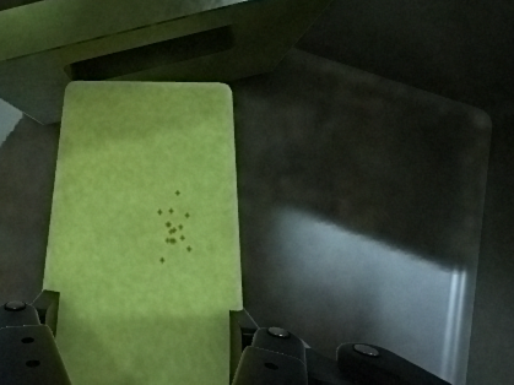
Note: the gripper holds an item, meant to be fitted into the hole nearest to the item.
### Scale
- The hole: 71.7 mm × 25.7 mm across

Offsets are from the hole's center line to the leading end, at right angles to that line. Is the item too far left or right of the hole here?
left
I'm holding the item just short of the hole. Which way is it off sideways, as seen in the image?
Left.
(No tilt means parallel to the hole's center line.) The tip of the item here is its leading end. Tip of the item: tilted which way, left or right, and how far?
15° to the right
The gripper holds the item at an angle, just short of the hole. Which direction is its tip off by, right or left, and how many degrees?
Right, 15 degrees
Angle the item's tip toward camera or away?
toward
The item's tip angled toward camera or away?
away
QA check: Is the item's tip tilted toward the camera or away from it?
The tip is tilted 3° away from the camera.
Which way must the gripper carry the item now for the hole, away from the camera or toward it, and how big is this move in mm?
Toward the camera, 11.2 mm.
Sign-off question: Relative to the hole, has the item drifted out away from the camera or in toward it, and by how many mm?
Out away from the camera, 11.2 mm
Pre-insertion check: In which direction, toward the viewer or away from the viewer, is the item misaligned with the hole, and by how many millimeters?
Away from the viewer, 11.2 mm
